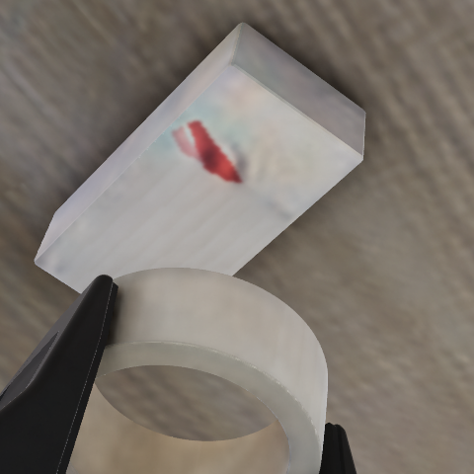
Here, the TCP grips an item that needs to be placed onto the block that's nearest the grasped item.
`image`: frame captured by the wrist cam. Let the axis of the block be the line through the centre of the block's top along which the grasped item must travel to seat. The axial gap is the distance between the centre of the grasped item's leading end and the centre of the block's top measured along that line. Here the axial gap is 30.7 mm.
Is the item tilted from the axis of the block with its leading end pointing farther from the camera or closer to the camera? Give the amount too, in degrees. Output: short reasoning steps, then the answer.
If it were straight, the item would be seen about 48° from end-on
It's seen about 48° from end-on
Its rear end leans 48 - 48 = 0°
So: 0°
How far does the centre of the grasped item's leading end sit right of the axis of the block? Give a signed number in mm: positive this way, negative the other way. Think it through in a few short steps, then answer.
Leading end at (193, 368), block at (190, 215)
Gap along the axis ≈ 30.7 mm
Pushed straight on, it lands at (226, 239)
Its miss has a component of 41.4 px right
Scale that way ≈ 5.62 px/mm
Offset = 41.4 / 5.62 = 7.4 mm
So: 7.4
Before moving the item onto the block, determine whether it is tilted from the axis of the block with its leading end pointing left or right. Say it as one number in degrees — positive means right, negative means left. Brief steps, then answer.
Leading end at (193, 368)
10 mm back along its center line: (181, 420)
If it were straight, that would be at (180, 420)
The difference has a component of 1.2 px right
At about 6.86 px/mm, that's 1.2 / 6.86 = 0.2 mm
Its rear end leans asin(0.2 / 10) = 1° that way, so its leading end points left
So: -1
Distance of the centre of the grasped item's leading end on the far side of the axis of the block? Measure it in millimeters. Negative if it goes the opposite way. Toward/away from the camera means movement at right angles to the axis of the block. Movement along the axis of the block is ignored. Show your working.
Leading end at (193, 368), block at (190, 215)
Gap along the axis ≈ 30.7 mm
Pushed straight on, it lands at (226, 239)
Its miss has a component of 14.0 px farther from the camera
Scale that way ≈ 4.31 px/mm
Offset = 14.0 / 4.31 = 3.2 mm
So: 3.2
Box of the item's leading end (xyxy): [59, 265, 328, 458]
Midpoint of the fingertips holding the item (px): (209, 382)
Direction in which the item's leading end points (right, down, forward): [0.06, -0.51, 0.86]
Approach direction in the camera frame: [0.08, -0.51, 0.86]
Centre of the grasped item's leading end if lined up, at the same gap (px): (150, 342)
